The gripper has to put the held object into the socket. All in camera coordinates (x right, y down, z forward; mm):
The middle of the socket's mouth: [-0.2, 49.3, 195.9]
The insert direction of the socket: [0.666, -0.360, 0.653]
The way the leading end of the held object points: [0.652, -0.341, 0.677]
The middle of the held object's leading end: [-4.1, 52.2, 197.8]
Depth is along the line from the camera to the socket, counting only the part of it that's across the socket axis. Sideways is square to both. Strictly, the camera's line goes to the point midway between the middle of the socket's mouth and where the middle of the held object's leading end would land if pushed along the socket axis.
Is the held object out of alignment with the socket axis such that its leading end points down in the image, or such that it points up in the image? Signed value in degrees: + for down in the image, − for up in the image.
0
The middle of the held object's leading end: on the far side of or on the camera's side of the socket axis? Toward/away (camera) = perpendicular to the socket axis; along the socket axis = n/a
Far side
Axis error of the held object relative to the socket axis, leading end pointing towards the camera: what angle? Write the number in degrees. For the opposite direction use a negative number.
-2
